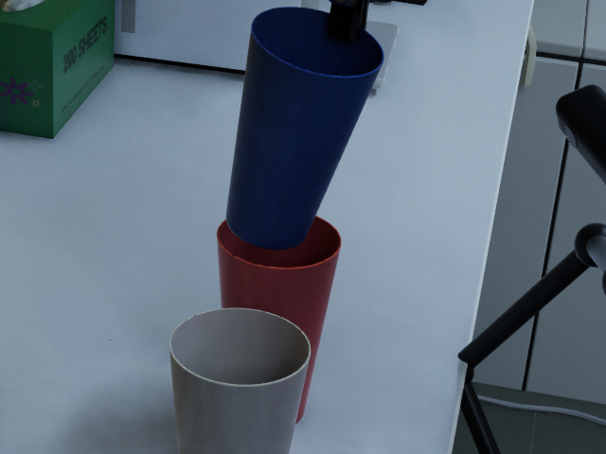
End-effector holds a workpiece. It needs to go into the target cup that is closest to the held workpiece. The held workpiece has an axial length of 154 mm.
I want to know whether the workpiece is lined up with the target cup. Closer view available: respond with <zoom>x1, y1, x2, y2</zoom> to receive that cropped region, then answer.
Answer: <zoom>80, 0, 440, 360</zoom>
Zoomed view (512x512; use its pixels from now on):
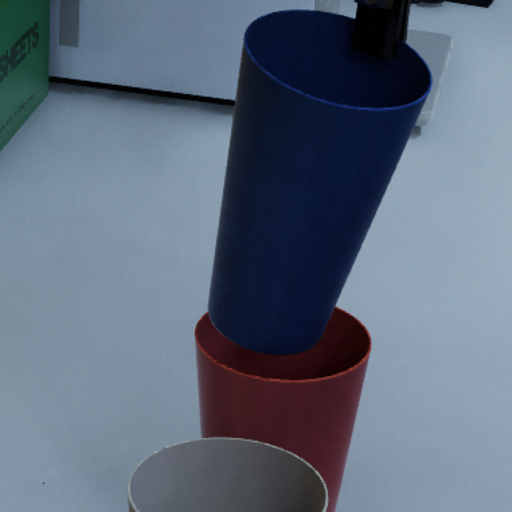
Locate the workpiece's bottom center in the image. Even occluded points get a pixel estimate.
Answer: (264, 321)
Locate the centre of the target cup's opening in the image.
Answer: (283, 337)
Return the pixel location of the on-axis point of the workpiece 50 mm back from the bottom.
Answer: (287, 240)
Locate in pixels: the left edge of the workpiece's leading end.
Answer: (207, 309)
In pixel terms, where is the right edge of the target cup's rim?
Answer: (370, 343)
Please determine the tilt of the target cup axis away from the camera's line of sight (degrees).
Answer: 61°
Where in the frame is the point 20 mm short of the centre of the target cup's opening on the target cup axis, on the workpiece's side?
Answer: (286, 302)
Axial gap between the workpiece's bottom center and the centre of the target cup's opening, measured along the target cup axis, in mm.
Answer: 11.9 mm
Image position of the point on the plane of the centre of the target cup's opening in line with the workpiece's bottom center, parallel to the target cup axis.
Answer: (263, 342)
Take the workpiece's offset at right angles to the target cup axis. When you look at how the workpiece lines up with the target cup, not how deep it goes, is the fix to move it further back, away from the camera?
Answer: Yes
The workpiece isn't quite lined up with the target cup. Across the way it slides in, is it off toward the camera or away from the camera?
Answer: toward
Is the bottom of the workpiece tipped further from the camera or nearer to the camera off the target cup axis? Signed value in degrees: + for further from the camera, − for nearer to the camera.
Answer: 6
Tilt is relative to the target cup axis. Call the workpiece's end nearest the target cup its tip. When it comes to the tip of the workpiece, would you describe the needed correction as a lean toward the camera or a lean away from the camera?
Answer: Toward
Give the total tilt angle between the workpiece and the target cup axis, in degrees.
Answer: 11°
